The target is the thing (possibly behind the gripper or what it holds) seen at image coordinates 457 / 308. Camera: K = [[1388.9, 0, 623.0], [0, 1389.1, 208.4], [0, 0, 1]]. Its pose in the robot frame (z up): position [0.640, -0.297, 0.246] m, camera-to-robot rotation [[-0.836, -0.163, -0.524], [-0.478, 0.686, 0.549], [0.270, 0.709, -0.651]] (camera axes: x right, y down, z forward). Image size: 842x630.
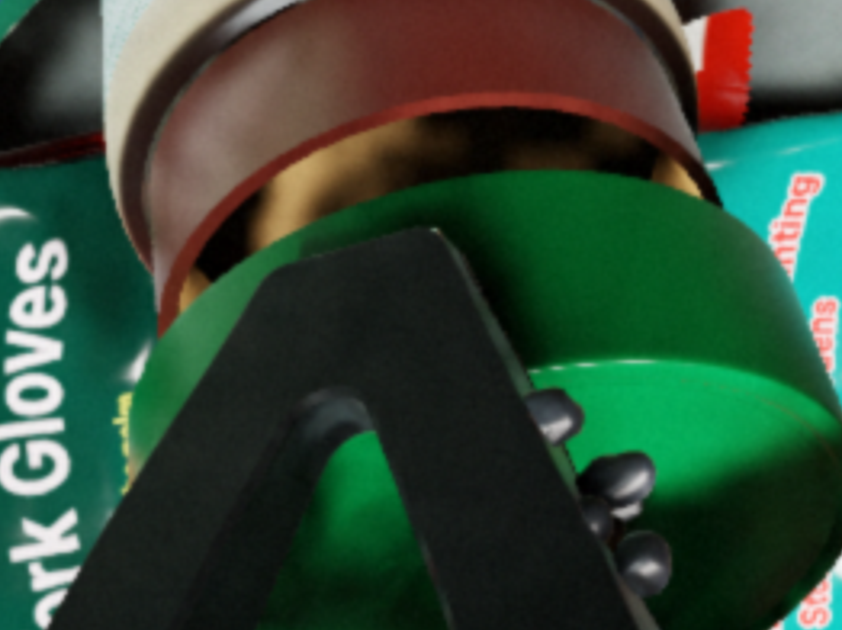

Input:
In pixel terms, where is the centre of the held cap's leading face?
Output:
(481, 409)

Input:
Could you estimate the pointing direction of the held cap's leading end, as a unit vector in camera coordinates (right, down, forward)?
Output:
[-0.25, -0.71, 0.66]

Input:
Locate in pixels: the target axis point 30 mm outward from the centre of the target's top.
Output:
(522, 562)

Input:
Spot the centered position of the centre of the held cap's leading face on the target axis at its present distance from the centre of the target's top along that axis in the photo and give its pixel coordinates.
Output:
(478, 389)

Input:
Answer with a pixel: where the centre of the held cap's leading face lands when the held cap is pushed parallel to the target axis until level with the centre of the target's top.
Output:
(461, 329)

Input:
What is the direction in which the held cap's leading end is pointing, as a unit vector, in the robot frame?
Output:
[-0.02, -0.01, -1.00]

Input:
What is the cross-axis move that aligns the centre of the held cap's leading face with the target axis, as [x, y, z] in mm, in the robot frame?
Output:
[1.8, -3.0, 0.0]

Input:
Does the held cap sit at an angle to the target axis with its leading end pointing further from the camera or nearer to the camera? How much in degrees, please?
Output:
0.3 degrees further

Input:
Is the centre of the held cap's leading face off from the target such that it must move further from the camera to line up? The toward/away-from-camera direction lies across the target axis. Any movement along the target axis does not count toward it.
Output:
No

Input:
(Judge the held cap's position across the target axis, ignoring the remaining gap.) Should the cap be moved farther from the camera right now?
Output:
No

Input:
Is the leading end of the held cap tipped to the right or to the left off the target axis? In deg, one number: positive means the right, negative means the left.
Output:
+1.3

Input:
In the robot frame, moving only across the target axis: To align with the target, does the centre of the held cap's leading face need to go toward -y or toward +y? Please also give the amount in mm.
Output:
3.0 mm -y
